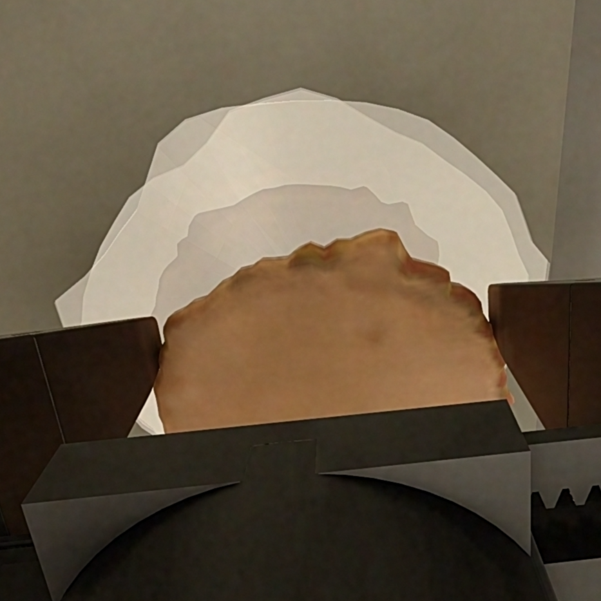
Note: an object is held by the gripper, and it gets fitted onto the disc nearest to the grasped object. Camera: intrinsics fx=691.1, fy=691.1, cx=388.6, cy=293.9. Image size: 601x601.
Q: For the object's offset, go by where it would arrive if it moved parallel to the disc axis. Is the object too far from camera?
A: Yes

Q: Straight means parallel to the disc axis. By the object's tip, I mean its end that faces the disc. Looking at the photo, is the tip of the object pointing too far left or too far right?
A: It's pointing too far right.
